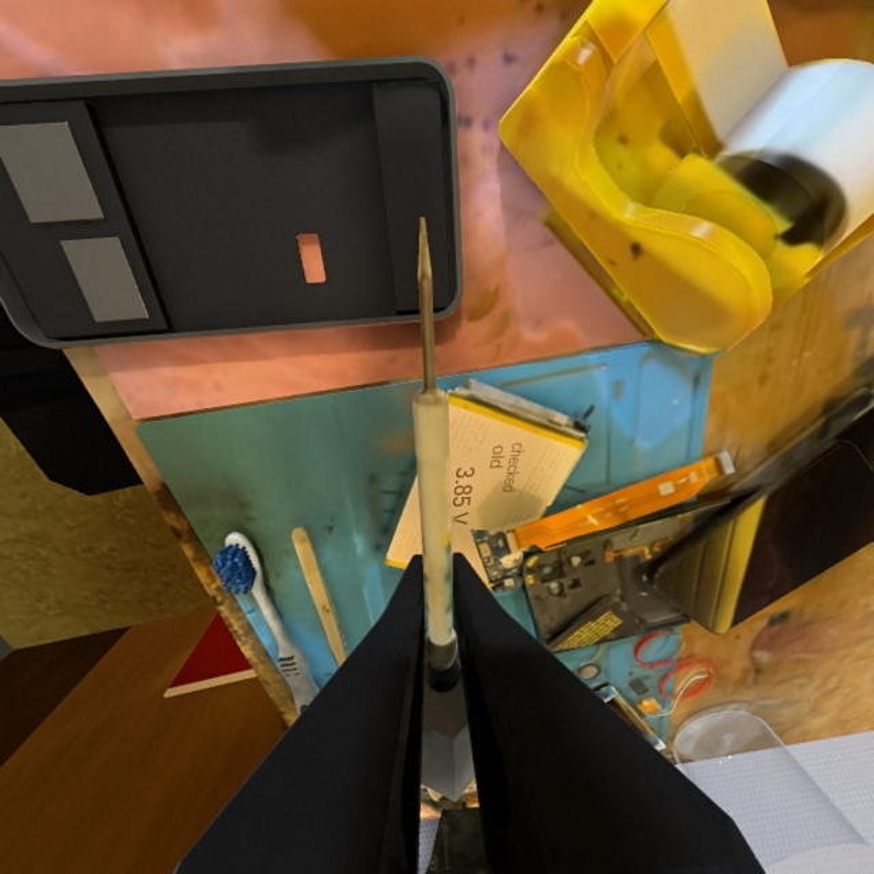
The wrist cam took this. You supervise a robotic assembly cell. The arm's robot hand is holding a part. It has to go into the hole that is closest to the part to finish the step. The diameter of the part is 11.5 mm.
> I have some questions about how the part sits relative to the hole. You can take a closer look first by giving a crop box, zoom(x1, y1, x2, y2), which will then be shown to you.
zoom(320, 500, 630, 810)
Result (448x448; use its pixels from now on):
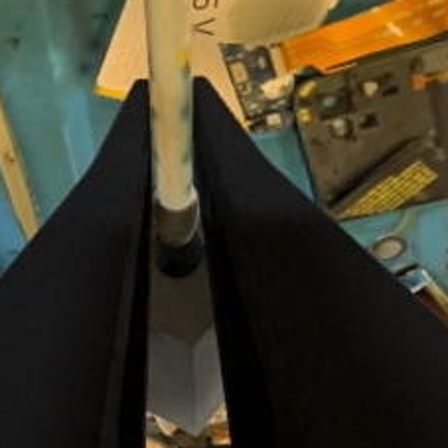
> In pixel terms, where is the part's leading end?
(176, 226)
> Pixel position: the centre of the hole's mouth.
(177, 249)
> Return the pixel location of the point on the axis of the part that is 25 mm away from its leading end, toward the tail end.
(173, 159)
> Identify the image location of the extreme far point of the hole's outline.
(175, 222)
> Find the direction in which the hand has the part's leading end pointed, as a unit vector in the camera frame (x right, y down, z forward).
[0.03, 0.90, 0.43]
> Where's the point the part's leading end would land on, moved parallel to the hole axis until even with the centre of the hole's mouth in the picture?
(179, 290)
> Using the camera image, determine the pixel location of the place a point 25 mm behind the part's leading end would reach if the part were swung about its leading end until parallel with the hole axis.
(172, 153)
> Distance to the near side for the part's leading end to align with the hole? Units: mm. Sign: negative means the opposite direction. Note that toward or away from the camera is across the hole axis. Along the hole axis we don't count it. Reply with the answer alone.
-10.5
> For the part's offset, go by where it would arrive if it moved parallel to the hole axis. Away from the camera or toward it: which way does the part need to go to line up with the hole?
away
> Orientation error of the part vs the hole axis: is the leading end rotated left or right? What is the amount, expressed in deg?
0.3° left
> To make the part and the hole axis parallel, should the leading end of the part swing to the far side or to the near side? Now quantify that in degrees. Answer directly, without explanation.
4.0° to the near side
